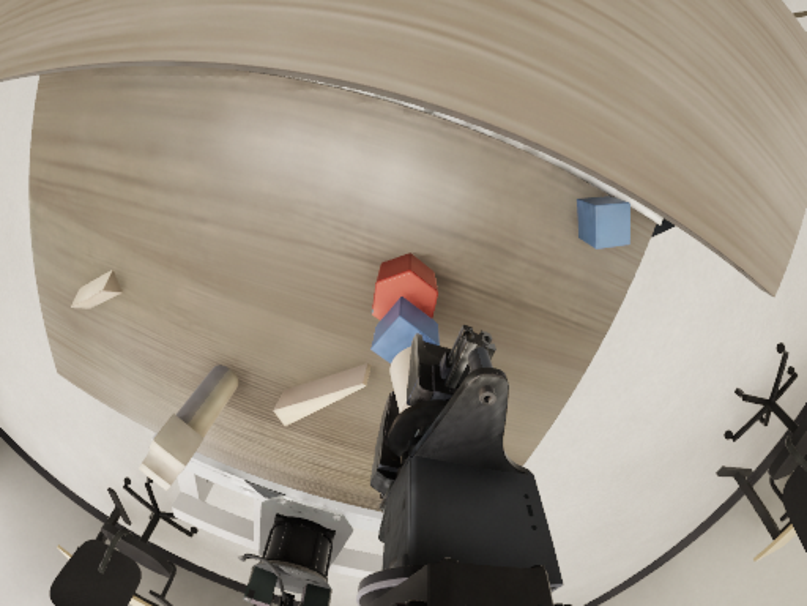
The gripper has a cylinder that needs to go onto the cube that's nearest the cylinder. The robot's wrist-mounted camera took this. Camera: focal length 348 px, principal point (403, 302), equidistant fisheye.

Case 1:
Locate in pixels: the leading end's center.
(418, 368)
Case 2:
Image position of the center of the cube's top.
(405, 348)
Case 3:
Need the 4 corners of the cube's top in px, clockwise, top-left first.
(399, 315), (442, 347), (410, 378), (368, 349)
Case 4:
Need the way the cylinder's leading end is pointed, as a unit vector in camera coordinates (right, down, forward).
[-0.19, -0.48, 0.86]
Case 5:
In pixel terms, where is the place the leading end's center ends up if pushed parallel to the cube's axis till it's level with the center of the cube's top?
(418, 343)
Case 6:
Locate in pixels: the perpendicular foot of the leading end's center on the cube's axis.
(404, 373)
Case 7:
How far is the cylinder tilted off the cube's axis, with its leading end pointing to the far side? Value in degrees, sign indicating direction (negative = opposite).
-5.0
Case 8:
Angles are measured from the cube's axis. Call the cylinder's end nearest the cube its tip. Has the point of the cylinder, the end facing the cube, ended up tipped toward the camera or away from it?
Toward the camera
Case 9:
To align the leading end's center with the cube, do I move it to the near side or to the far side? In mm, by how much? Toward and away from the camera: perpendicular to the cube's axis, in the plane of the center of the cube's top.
far side, 3.7 mm
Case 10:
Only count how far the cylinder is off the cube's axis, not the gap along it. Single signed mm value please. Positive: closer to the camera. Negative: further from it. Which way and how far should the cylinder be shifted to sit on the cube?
-3.7
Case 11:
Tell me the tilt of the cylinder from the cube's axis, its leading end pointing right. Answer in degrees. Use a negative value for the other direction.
-12.9
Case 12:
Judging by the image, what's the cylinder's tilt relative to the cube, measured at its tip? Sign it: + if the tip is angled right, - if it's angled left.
-12.9°
